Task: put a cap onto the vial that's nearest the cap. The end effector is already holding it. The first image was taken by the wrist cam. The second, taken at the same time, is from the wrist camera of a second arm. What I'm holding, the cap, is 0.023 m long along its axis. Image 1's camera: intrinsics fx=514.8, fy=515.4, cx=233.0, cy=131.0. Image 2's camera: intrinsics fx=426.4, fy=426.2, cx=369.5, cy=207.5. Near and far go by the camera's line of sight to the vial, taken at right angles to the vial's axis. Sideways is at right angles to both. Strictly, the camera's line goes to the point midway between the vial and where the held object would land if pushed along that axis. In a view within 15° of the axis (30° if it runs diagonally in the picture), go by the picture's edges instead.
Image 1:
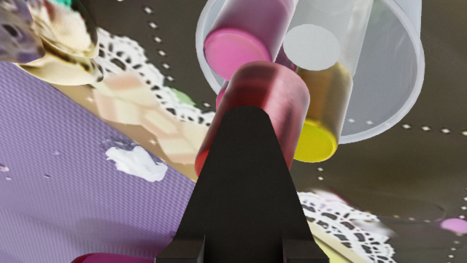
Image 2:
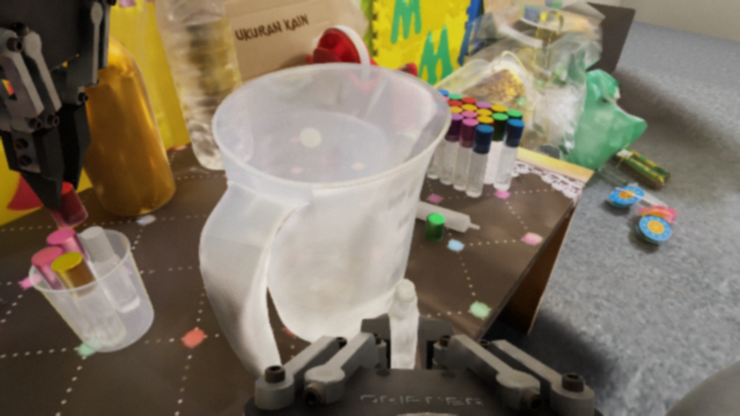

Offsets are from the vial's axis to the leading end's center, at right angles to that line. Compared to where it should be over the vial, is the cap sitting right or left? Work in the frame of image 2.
left
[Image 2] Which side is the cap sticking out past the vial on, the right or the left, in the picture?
left
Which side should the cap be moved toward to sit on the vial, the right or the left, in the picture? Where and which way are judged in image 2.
right
